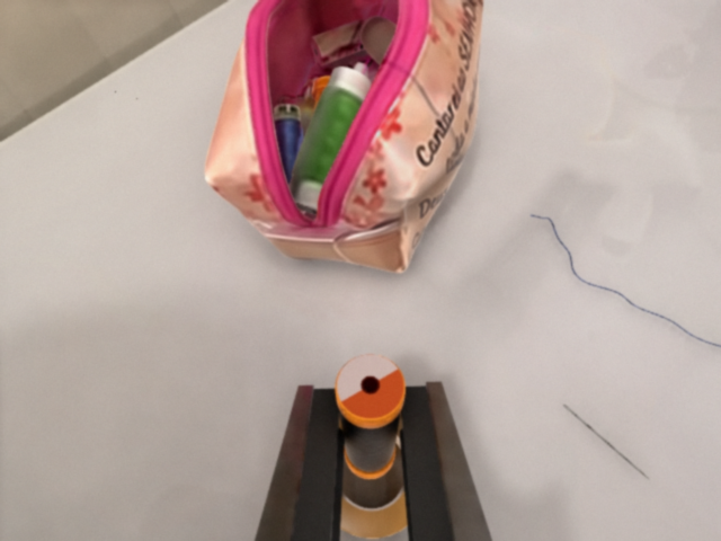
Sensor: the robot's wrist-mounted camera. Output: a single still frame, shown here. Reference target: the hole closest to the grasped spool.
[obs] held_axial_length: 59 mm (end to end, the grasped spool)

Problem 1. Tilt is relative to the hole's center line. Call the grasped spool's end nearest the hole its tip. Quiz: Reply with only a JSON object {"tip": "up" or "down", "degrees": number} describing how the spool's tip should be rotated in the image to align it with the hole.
{"tip": "up", "degrees": 12}
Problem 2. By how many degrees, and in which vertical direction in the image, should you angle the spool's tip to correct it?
12° up
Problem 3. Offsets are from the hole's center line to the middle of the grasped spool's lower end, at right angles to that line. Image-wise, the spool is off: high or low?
High
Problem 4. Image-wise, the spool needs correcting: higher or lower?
Lower
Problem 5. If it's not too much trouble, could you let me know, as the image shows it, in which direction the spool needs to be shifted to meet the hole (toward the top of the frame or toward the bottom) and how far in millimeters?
Toward the bottom of the frame, 4 mm
